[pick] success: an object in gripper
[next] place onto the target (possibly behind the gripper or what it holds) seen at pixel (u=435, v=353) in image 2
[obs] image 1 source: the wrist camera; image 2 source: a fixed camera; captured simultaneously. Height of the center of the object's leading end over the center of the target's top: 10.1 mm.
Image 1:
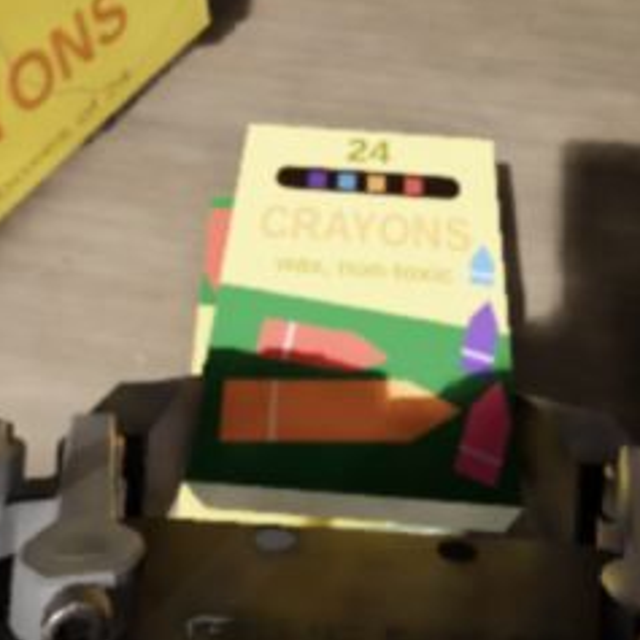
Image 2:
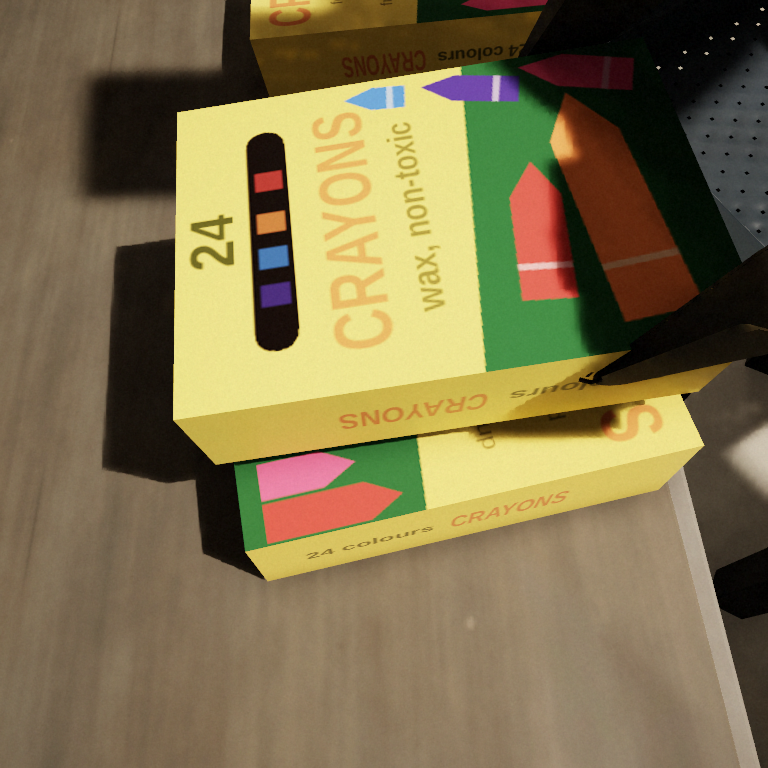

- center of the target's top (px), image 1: [318, 338]
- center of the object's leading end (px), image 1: [363, 327]
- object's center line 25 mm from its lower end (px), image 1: [368, 280]
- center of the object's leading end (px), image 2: [428, 283]
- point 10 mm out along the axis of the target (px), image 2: [436, 330]
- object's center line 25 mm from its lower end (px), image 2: [426, 207]
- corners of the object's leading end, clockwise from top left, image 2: [210, 197], [604, 134], [700, 391], [215, 465]
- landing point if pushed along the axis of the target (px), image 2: [428, 308]
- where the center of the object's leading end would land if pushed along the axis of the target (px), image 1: [360, 343]
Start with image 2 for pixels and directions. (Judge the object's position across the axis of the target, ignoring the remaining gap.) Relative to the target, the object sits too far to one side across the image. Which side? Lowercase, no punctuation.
left
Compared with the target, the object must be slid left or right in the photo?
Right
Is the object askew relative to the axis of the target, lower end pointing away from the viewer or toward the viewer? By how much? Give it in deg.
away, 1°
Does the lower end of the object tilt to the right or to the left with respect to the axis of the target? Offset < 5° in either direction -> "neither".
neither
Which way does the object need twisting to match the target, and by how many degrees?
Counterclockwise, 5°
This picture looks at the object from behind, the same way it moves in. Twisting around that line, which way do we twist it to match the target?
Counterclockwise.
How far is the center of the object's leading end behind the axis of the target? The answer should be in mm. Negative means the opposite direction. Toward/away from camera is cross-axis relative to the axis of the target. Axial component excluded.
+11.7
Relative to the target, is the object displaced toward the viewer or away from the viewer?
Away from the viewer
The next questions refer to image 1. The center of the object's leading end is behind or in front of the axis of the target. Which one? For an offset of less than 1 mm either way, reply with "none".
none
